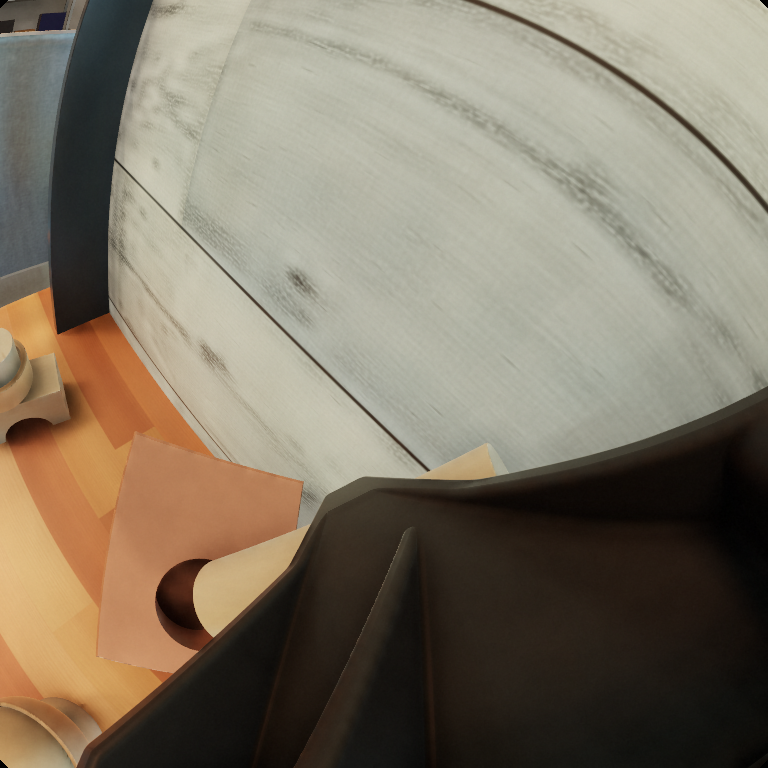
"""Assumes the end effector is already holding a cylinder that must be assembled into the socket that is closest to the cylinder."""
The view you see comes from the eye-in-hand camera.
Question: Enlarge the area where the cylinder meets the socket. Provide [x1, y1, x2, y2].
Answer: [50, 470, 310, 730]
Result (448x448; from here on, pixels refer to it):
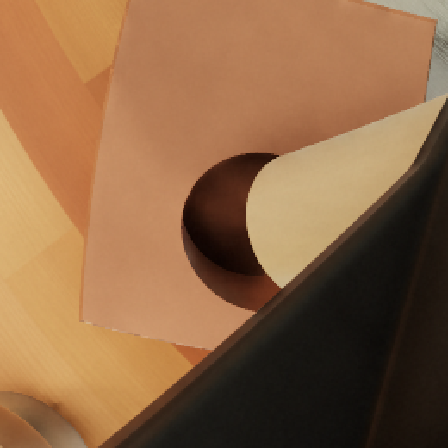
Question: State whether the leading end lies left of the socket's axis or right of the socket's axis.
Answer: right
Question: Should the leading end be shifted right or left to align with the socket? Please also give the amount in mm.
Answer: 7 mm left
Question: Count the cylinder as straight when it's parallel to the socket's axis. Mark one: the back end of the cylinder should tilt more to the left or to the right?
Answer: left
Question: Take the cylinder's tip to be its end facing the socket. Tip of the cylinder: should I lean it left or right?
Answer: Right.
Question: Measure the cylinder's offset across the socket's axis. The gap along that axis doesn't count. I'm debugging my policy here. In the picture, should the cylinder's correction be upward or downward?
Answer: Downward
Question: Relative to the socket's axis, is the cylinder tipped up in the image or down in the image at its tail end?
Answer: up
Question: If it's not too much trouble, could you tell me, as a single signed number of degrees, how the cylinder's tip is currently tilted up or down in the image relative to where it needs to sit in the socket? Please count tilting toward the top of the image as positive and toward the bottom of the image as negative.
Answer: -19.4°
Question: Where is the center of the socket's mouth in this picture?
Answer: [265, 235]
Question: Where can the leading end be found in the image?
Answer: [311, 228]
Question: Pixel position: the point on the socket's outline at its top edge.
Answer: [267, 153]
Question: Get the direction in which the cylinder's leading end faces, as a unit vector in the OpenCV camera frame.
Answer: [-0.84, 0.48, 0.27]
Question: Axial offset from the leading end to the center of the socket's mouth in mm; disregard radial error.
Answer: Hard to tell from nearly end-on: about 0 to 14 mm. A side view would settle it.
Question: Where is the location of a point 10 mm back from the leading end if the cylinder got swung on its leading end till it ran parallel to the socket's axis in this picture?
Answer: [323, 240]
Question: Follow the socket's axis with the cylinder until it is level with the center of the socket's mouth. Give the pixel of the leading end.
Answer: [302, 218]
